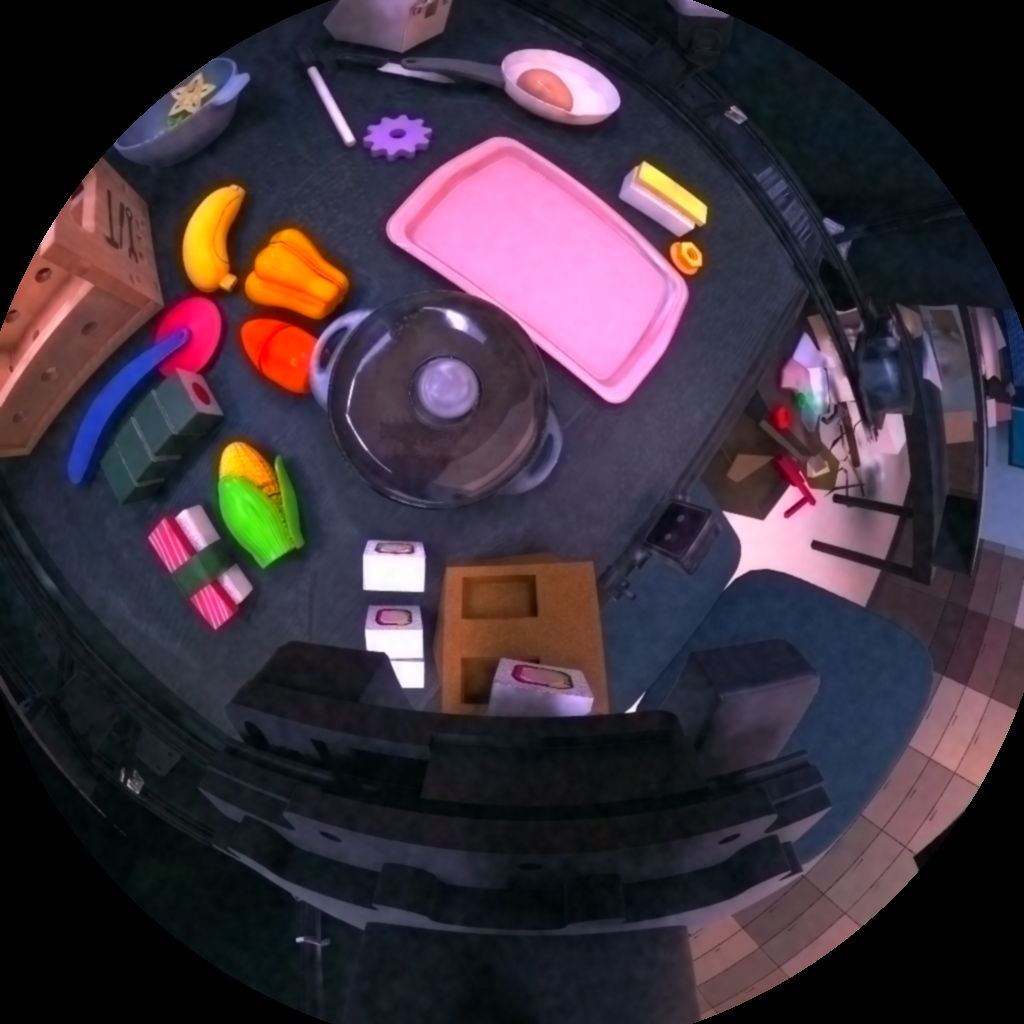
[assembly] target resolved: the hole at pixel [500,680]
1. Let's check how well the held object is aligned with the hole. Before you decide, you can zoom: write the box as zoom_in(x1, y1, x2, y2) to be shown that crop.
zoom_in(420, 570, 700, 850)
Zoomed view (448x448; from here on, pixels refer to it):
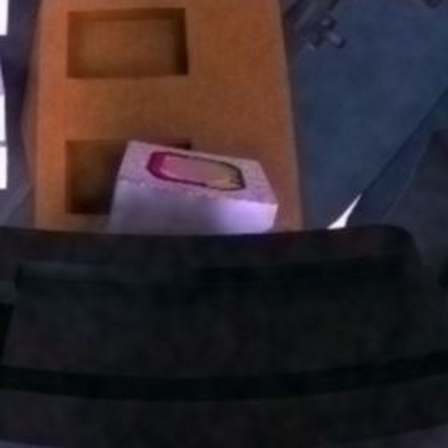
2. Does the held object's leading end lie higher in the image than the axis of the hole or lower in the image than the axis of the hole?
lower
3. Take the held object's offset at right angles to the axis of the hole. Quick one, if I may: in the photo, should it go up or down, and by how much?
Up, 4 mm
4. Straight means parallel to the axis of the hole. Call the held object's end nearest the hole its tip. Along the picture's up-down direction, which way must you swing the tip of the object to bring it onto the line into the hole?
Downward
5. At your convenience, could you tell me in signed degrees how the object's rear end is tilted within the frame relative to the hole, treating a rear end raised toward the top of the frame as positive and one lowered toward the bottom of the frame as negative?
-24°
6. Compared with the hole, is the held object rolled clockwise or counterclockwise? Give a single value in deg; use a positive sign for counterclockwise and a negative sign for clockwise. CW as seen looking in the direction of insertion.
-13
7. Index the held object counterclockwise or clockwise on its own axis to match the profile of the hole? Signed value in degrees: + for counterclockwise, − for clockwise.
13
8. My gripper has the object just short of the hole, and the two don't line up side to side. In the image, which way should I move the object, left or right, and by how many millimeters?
Left, 17 mm
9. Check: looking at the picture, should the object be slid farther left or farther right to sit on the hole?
Farther left
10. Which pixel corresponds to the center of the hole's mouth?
(129,176)
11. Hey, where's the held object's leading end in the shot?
(187,185)
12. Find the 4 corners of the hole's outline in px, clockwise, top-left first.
(65,139), (192,136), (196,212), (64,215)
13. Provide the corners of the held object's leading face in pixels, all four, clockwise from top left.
(129,140), (258,161), (243,227), (116,207)
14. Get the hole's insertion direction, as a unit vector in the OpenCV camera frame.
[0.03, 0.52, 0.85]
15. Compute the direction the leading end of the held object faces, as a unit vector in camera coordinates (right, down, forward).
[0.05, 0.14, 0.99]
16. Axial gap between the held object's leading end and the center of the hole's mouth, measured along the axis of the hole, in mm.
Unclear from nearly end-on: probably 0 to 19 mm. A look from the side would help.
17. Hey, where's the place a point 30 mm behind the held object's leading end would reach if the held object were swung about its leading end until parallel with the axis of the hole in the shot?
(191,175)
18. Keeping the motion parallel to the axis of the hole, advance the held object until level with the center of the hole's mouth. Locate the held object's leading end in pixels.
(186,188)
